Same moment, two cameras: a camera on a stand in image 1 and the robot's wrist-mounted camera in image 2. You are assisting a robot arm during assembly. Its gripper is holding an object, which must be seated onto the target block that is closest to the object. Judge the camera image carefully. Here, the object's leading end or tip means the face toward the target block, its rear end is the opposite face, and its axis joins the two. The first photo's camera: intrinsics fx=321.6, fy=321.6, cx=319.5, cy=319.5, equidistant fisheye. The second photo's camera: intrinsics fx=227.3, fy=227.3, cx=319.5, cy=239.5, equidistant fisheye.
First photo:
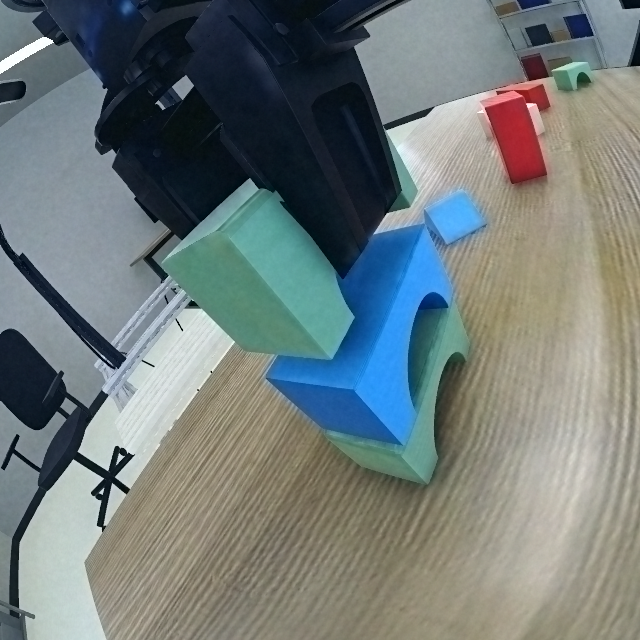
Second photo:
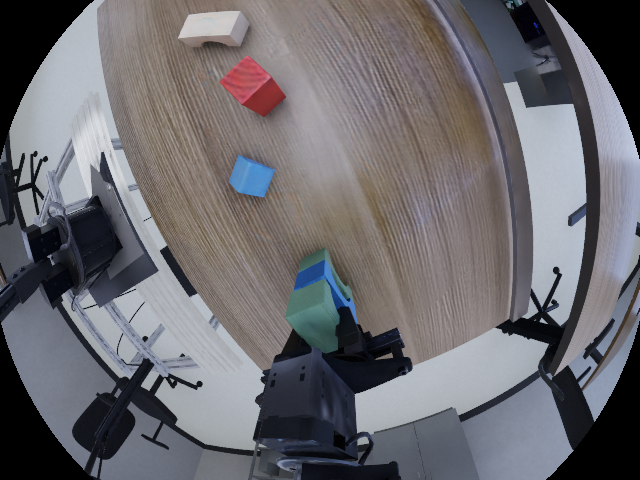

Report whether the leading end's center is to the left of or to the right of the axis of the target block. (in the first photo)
right
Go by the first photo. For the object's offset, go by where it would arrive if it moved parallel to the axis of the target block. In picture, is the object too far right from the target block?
Yes
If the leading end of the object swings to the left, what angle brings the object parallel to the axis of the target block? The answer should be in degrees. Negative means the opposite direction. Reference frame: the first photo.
1
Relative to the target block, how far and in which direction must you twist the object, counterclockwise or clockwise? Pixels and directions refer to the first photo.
Twist it 2° counterclockwise.
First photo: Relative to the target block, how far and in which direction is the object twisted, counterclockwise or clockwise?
It's twisted 2° clockwise.
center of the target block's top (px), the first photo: (351, 291)
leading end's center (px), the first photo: (340, 262)
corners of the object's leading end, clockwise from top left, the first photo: (343, 212), (419, 191), (333, 361), (244, 353)
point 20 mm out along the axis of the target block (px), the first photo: (311, 233)
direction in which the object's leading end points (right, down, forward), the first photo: [0.54, 0.66, 0.53]
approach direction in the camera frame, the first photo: [0.53, 0.67, 0.52]
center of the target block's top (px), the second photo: (326, 308)
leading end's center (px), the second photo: (326, 313)
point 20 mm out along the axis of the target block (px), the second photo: (326, 324)
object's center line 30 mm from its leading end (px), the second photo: (325, 339)
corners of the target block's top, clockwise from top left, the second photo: (292, 290), (324, 274), (358, 324), (328, 336)
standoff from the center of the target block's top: 8.6 mm
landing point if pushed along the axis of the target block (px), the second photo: (326, 306)
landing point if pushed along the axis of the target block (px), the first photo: (356, 286)
